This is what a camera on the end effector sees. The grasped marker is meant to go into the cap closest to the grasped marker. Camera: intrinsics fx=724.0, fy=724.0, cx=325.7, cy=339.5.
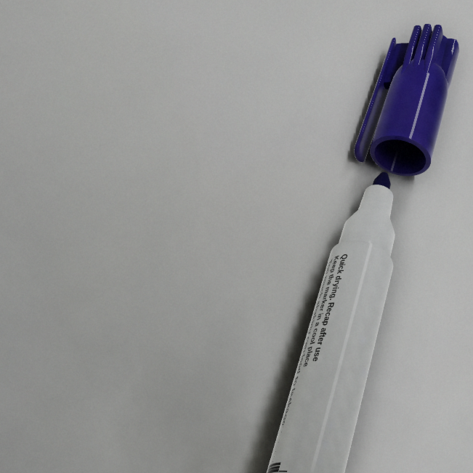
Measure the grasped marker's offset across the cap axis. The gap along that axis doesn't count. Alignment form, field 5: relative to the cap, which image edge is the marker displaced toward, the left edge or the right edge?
Left edge
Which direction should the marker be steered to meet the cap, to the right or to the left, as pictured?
It should be steered to the right.
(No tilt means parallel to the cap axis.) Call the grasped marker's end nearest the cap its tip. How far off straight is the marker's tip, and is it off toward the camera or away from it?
8.8°, away from the camera
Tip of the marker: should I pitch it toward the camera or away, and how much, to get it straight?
Toward, 8.8°
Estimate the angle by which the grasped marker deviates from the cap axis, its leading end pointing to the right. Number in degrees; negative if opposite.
-1.2
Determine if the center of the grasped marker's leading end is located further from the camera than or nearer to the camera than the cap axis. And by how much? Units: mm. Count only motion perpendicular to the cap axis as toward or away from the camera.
2.5 mm further
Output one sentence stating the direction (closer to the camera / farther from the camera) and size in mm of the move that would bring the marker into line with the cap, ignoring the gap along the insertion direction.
Move it 2.5 mm closer to the camera.
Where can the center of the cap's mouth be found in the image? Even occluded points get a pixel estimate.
x=400, y=157
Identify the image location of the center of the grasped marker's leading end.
x=384, y=173
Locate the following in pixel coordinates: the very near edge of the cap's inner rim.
x=404, y=141
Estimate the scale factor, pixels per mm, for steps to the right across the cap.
4.0
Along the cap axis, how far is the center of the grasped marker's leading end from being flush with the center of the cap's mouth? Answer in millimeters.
4.1 mm
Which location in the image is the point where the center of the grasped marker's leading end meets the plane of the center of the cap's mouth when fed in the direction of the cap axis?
x=388, y=160
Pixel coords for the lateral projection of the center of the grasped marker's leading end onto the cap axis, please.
x=396, y=170
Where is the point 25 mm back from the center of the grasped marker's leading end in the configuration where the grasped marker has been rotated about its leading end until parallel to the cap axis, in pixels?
x=360, y=257
